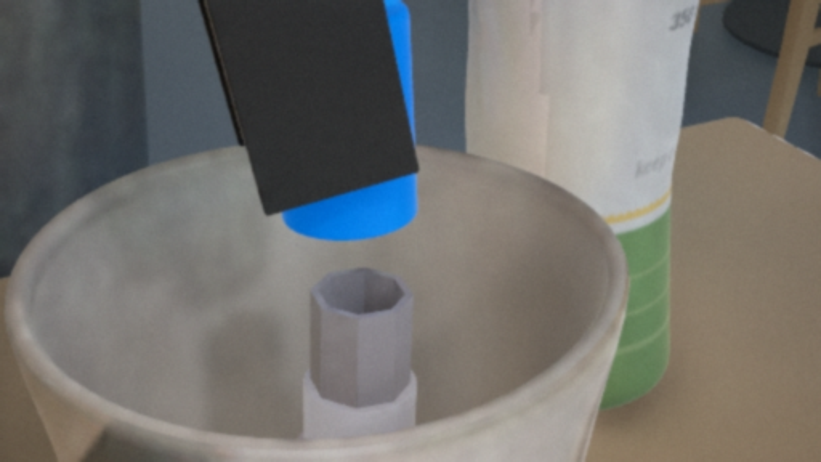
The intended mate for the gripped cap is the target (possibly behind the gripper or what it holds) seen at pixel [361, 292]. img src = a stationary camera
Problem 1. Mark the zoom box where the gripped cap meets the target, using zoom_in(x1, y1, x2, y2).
zoom_in(220, 150, 460, 390)
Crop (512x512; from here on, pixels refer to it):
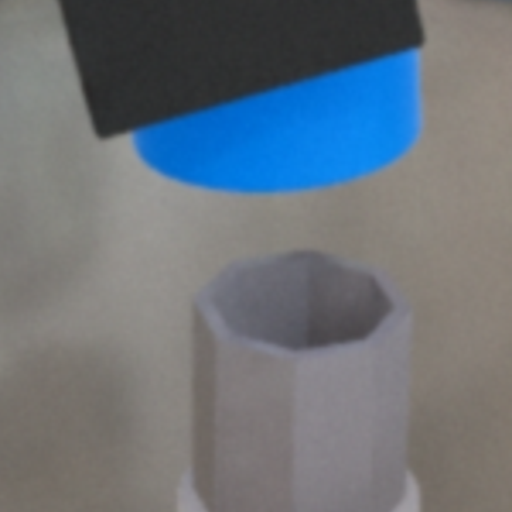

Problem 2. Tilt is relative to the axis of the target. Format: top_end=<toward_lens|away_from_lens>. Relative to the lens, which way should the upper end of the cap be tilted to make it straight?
top_end=toward_lens

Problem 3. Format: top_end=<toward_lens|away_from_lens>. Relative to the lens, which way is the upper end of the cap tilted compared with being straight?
top_end=away_from_lens

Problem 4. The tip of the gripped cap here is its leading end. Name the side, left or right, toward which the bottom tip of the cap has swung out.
right

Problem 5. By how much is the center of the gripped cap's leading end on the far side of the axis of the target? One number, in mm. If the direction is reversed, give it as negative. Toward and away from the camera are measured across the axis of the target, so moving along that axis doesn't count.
-2.2

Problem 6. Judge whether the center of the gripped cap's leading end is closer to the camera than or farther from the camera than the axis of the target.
Closer

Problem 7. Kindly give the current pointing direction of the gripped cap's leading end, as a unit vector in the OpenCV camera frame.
[0.04, 0.91, 0.42]

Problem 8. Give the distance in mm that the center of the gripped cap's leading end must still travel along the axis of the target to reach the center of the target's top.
17.4 mm

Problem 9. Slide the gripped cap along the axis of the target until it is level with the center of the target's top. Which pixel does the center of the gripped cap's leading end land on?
[274, 315]
